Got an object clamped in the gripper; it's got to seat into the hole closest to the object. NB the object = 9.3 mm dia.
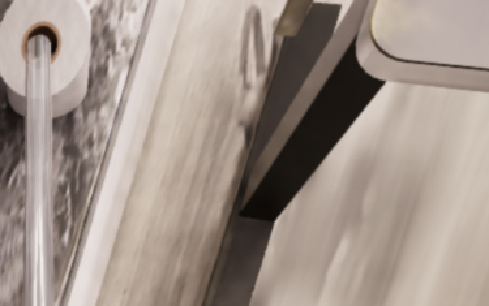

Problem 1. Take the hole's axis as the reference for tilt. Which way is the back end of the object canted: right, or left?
It's canted right.
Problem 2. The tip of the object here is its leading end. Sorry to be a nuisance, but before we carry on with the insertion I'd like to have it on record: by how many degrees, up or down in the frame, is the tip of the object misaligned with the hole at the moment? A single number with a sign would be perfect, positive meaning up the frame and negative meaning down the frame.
+22°
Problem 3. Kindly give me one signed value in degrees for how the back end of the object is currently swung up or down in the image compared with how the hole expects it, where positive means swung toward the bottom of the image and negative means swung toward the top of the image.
+22°
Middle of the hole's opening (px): [41, 45]
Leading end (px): [38, 47]
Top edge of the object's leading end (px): [40, 34]
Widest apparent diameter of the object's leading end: 27 px
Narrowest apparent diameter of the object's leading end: 23 px
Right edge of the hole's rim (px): [57, 46]
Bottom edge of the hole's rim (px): [38, 64]
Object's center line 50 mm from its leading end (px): [38, 139]
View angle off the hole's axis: 10°
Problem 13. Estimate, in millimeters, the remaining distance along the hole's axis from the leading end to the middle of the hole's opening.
Can't tell exactly from nearly end-on: roughly 0 to 13 mm. A look from the side would help.
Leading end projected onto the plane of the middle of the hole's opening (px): [39, 44]
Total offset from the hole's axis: 0.7 mm
